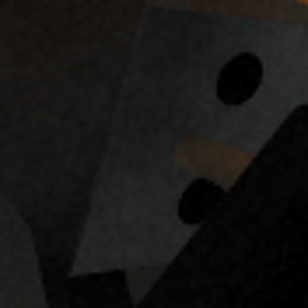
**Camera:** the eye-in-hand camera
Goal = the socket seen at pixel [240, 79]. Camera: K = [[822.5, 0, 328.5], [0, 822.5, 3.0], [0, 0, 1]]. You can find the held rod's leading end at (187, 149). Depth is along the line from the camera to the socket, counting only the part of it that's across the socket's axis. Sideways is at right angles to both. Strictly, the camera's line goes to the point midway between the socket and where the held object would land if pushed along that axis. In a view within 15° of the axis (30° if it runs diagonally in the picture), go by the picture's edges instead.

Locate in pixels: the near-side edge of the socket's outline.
(223, 65)
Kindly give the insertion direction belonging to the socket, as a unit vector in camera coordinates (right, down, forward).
[-0.65, -0.33, 0.68]
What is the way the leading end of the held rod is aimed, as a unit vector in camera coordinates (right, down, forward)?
[-0.77, -0.18, 0.61]
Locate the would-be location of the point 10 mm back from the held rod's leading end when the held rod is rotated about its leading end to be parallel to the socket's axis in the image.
(226, 182)
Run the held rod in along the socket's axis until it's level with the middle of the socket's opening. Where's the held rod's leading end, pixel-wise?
(166, 130)
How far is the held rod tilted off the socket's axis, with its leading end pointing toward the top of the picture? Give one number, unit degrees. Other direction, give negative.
-12
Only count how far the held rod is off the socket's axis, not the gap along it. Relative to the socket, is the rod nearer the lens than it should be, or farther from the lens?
Nearer
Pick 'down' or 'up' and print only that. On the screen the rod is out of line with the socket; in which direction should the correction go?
up
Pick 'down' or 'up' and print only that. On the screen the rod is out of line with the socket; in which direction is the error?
down
